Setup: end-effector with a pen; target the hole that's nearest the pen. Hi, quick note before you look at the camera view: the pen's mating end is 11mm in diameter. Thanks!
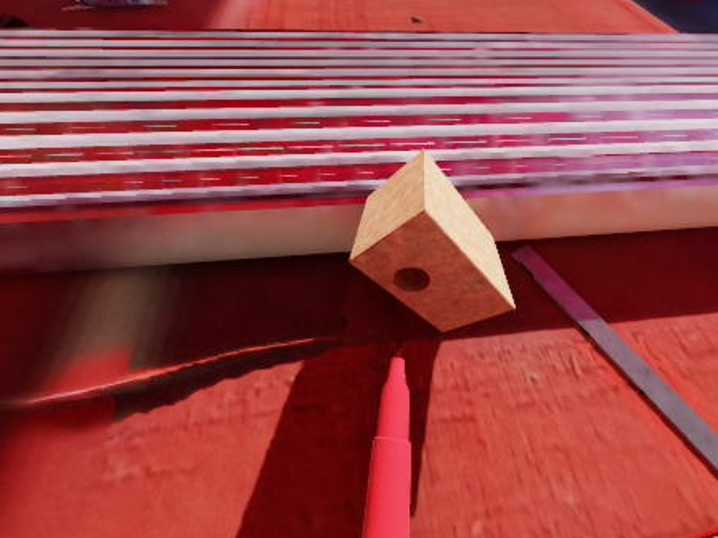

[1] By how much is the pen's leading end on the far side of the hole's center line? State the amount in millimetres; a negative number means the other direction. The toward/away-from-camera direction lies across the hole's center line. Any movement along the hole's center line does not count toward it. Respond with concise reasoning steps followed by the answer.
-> Leading end at [399, 338], hole at [411, 280]
Gap along the axis ≈ 22.3 mm
Pushed straight in, it lands at [402, 291]
Its miss has a component of 11.2 px to the far side
Scale that way ≈ 1.54 px/mm
Offset = 11.2 / 1.54 = 7.3 mm
So: 7.3
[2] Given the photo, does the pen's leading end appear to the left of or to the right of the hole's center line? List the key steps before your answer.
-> Leading end at [399, 338], hole at [411, 280]
Gap along the axis ≈ 22.3 mm
Pushed straight in, it lands at [402, 291]
Its miss has a component of 8.1 px left
Scale that way ≈ 2.39 px/mm
Offset = 8.1 / 2.39 = 3.4 mm
So: left
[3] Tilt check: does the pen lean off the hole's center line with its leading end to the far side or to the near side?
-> near side
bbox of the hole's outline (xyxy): [392, 267, 430, 291]
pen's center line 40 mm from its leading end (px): [389, 479]
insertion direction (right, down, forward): [0.11, -0.72, 0.69]
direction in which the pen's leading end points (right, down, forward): [0.11, -0.78, 0.62]
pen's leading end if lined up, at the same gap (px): [409, 328]
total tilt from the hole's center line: 5°
